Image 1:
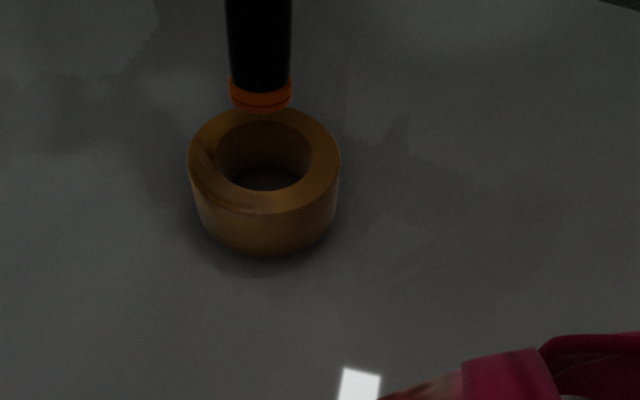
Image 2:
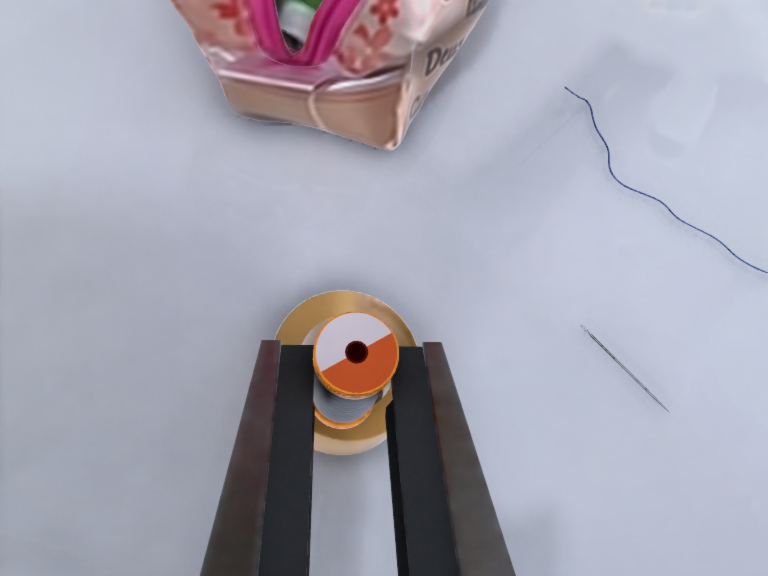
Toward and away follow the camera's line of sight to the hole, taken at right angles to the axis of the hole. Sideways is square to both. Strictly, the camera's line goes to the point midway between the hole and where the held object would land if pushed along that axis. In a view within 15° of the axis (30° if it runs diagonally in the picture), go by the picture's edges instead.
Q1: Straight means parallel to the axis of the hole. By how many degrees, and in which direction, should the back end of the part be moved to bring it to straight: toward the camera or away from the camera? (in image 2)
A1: 6°, away from the camera
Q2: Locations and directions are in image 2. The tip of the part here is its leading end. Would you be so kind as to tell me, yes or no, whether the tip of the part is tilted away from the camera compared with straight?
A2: Yes
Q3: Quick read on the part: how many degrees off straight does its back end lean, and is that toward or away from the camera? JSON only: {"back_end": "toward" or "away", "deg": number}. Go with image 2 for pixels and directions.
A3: {"back_end": "toward", "deg": 6}
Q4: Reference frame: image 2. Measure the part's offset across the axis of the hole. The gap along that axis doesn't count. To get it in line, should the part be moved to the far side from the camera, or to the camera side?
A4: To the far side from the camera, 12 mm.
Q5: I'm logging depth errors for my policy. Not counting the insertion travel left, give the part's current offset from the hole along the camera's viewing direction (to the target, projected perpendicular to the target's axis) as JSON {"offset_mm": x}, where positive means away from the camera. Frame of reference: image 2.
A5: {"offset_mm": -12}
